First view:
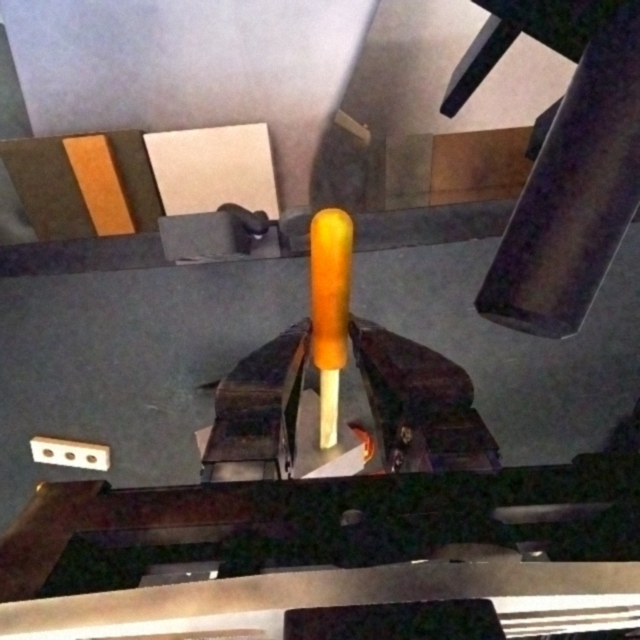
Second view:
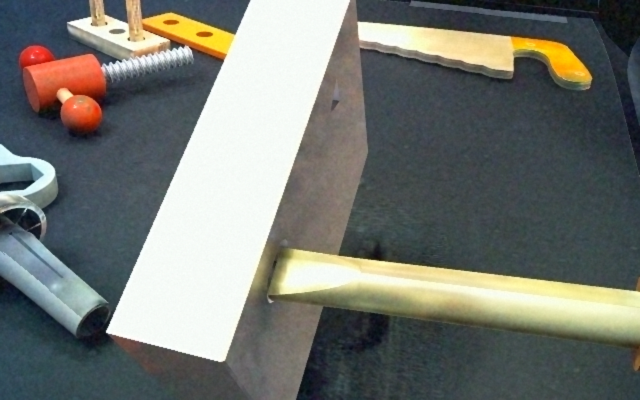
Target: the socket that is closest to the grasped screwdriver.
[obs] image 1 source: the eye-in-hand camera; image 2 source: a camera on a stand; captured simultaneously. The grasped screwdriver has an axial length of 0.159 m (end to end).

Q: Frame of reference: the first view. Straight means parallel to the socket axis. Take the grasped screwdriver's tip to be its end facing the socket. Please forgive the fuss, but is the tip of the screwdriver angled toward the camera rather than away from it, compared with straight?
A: No
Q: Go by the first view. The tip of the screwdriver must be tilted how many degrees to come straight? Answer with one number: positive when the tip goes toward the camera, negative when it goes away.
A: +7°
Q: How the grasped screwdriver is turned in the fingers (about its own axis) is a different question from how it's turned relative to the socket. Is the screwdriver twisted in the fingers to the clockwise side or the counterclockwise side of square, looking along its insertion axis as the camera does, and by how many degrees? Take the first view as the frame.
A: the counterclockwise side, 28 degrees
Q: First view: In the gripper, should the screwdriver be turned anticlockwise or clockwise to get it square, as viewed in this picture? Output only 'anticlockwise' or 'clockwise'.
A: clockwise
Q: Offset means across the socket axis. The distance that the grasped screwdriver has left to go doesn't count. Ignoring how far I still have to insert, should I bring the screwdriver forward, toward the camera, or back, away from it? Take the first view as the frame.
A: I should bring it back.
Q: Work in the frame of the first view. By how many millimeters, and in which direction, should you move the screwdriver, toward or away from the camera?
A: 3.1 mm away from the camera
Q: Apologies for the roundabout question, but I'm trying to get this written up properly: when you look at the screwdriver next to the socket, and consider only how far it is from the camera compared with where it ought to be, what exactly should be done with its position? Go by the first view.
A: Move it farther from the camera
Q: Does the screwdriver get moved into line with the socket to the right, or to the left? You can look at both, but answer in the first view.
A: left
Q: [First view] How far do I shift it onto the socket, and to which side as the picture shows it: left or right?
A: 5.3 mm to the left
